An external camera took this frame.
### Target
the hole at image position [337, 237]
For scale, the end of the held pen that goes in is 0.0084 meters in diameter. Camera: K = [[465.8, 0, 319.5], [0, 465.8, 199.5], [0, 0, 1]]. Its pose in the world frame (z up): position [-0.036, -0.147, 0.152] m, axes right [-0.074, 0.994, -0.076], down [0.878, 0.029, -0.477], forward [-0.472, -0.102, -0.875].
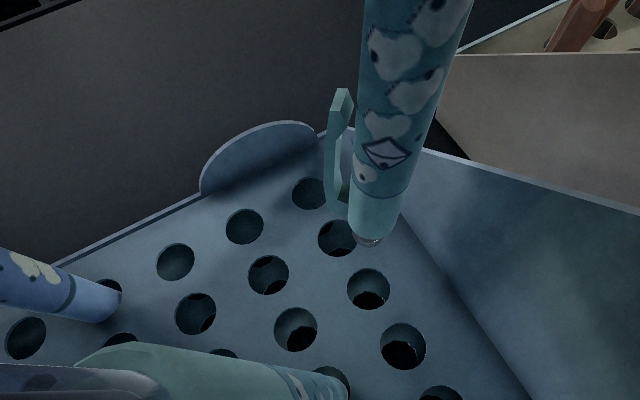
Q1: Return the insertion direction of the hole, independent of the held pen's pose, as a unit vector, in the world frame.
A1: [0.00, 0.00, -1.00]
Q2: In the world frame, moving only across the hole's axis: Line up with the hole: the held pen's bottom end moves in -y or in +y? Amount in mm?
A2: -y, 8.6 mm
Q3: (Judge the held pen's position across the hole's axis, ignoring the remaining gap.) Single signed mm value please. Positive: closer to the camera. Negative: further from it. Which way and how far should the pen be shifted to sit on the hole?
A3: -4.4
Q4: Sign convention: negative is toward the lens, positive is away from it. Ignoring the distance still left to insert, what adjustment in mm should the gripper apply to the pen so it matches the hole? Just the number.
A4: 4.4
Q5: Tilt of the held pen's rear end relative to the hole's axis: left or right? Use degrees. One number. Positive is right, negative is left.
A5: +3
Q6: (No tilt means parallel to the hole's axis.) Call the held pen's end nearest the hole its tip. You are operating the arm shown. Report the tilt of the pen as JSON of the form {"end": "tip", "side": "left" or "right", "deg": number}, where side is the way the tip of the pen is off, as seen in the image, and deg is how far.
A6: {"end": "tip", "side": "left", "deg": 3}
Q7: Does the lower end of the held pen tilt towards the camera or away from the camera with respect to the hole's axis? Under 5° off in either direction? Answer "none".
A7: Away
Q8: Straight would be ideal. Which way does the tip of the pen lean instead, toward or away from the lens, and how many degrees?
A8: Away from the lens, 6°
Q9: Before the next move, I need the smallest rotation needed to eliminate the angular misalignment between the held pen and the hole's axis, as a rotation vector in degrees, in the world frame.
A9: [3, -6, 0]
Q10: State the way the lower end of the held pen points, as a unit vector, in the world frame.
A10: [-0.10, -0.06, -0.99]
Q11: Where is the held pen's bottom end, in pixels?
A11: [368, 233]
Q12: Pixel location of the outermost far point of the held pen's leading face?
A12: [367, 218]
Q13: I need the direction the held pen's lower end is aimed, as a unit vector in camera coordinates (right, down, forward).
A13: [0.03, 0.38, 0.92]
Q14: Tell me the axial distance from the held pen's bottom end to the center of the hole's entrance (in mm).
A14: 11.8 mm
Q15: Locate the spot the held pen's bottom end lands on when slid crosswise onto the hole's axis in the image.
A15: [335, 219]
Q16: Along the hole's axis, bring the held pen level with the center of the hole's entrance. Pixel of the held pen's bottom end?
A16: [367, 251]
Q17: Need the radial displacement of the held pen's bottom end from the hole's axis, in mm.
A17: 9.4 mm
